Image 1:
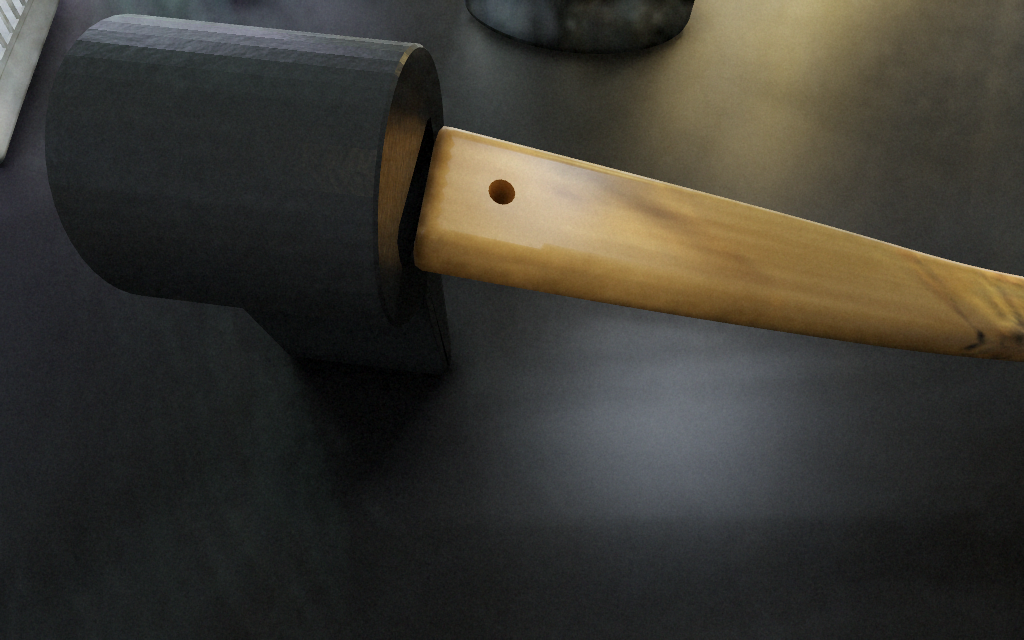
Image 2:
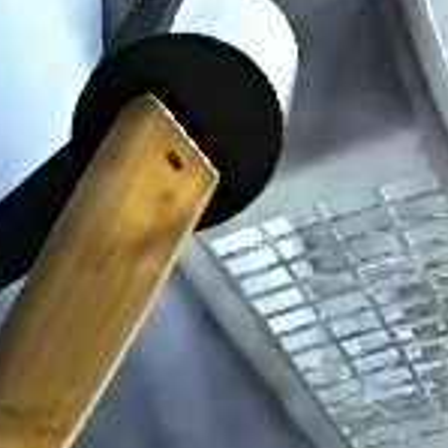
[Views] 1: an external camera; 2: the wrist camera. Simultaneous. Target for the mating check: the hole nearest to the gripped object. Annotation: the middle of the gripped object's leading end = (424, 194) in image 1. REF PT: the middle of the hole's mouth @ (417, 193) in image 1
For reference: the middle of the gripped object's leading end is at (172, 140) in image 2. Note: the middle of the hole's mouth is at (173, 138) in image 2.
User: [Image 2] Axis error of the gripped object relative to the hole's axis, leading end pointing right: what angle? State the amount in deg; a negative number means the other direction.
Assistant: 4
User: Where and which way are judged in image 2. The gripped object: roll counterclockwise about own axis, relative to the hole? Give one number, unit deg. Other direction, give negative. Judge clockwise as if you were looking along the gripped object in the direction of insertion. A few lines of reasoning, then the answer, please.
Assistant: Across its leading end, its midline runs from (136, 95) to (208, 184)
Matched to the hole, that would run from (135, 95) to (209, 184)
So it's rolled about 1° clockwise
Answer: -1
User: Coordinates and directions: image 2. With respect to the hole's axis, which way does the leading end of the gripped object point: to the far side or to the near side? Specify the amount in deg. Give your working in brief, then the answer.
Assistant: Leading end at (172, 140)
50 mm back along its center line: (108, 263)
If it were straight, that would be at (137, 233)
The difference has a component of 40.1 px to the far side
At about 4.74 px/mm, that's 40.1 / 4.74 = 8.5 mm
Its rear end leans asin(8.5 / 50) = 10° that way, so its leading end points to the near side
Answer: Near side, 10 degrees
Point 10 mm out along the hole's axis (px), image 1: (475, 200)
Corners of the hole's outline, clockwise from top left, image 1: (430, 110), (436, 154), (405, 279), (394, 242)
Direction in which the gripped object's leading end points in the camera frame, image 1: [-0.98, -0.16, -0.13]
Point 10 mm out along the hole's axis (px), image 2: (167, 155)
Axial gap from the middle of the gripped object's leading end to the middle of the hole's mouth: 1.1 mm
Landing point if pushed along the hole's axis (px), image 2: (173, 138)
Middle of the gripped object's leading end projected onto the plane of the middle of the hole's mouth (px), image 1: (417, 193)
